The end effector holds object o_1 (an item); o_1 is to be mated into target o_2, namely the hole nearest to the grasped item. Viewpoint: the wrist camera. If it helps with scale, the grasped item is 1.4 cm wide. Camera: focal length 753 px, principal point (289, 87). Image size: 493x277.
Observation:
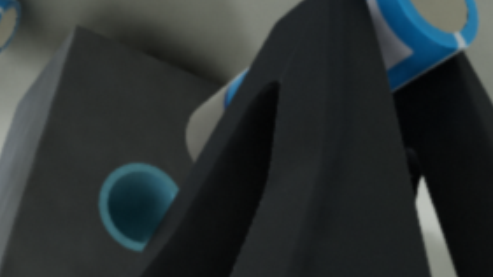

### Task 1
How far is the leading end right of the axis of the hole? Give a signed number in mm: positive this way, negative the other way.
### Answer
-2
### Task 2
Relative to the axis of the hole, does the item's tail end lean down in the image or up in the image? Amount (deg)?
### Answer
down, 0.2°
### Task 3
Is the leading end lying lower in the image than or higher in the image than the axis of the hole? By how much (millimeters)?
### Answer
lower, 1 mm
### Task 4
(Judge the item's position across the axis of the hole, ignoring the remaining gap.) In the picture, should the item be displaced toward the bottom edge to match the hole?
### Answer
No
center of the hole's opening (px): (143, 206)
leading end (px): (219, 146)
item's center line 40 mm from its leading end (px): (379, 33)
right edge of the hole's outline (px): (176, 213)
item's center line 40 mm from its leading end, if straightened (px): (377, 31)
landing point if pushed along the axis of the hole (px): (133, 209)
